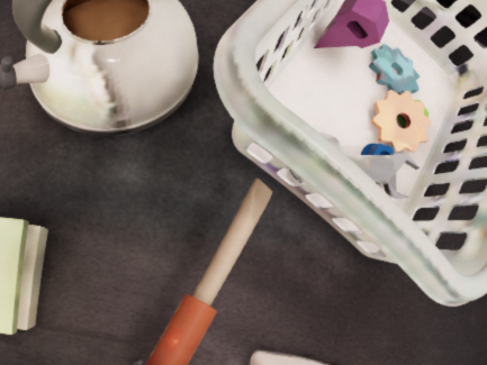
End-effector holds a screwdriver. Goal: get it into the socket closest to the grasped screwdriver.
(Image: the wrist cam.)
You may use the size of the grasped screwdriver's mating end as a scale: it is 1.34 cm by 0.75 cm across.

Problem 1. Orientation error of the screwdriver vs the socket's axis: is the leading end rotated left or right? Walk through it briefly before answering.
Leading end at (264, 184)
50 mm back along its center line: (225, 258)
If it were straight, that would be at (221, 257)
The difference has a component of 3.4 px right
At about 1.81 px/mm, that's 3.4 / 1.81 = 1.9 mm
Its tail end leans asin(1.9 / 50) = 2° that way, so its leading end points left
Answer: left

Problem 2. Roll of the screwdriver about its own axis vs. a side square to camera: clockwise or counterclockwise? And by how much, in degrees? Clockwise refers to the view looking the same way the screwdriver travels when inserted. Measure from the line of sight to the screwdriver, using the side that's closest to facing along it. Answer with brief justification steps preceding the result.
Across its leading end, its midline runs from (257, 177) to (271, 191)
Square to the camera, that would run from (254, 179) to (274, 190)
So it's rolled about 33° clockwise
Answer: clockwise, 33 degrees

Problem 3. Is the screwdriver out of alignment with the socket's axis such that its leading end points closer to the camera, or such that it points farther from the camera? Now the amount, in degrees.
farther, 5 degrees

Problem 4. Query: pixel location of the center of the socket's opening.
(357, 30)

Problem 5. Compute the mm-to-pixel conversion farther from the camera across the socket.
0.9

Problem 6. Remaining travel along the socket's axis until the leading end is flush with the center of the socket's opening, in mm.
148.6 mm

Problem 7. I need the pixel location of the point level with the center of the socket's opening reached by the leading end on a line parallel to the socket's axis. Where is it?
(350, 30)
